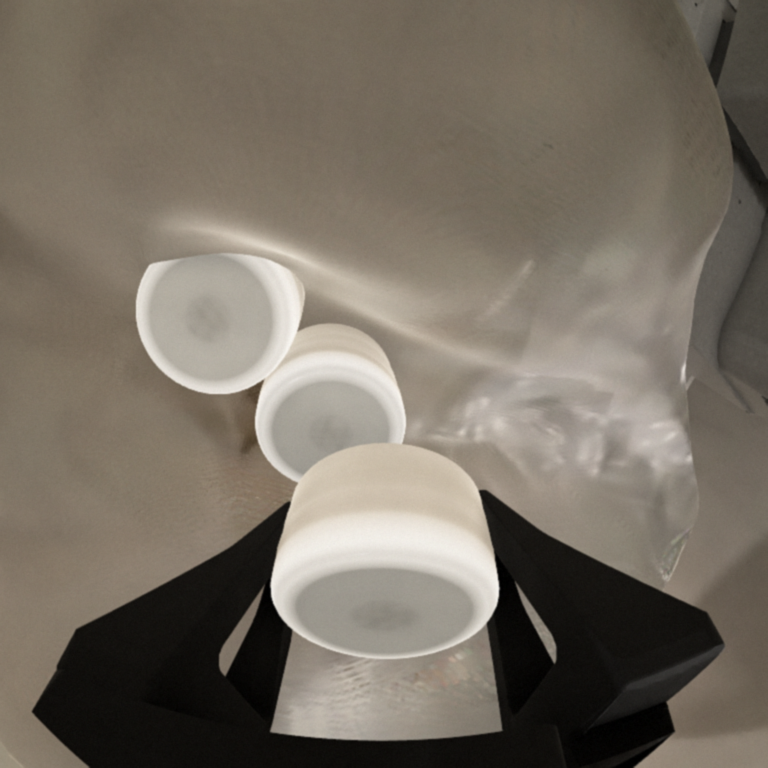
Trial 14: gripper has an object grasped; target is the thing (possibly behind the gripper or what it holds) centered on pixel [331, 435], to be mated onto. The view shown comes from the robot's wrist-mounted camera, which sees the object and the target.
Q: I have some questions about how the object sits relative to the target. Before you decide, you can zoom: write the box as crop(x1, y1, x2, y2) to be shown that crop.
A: crop(150, 368, 550, 768)
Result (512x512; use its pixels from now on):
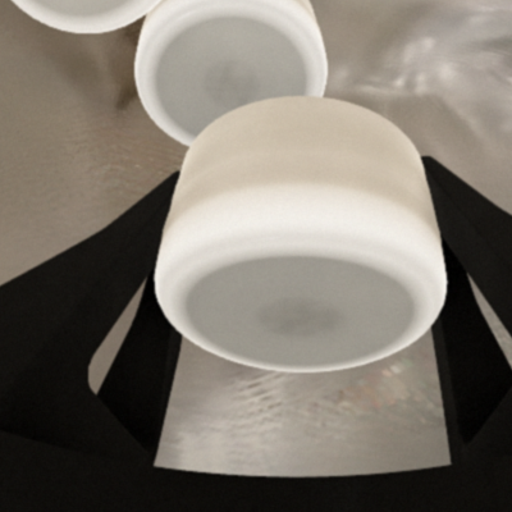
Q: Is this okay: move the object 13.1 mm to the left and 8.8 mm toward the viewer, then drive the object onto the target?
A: Not yet. Tilt the object's back end 9.2° to the right, pivoting on its leading end. Then make that move, and slide it straight on.
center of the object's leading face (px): [302, 195]
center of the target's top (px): [232, 86]
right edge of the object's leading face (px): [424, 188]
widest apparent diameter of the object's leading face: 243 px
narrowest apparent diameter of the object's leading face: 170 px
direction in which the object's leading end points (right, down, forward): [0.02, -0.44, 0.90]
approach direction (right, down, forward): [-0.14, -0.43, 0.89]
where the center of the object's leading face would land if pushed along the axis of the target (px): [285, 107]
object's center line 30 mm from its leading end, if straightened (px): [327, 311]
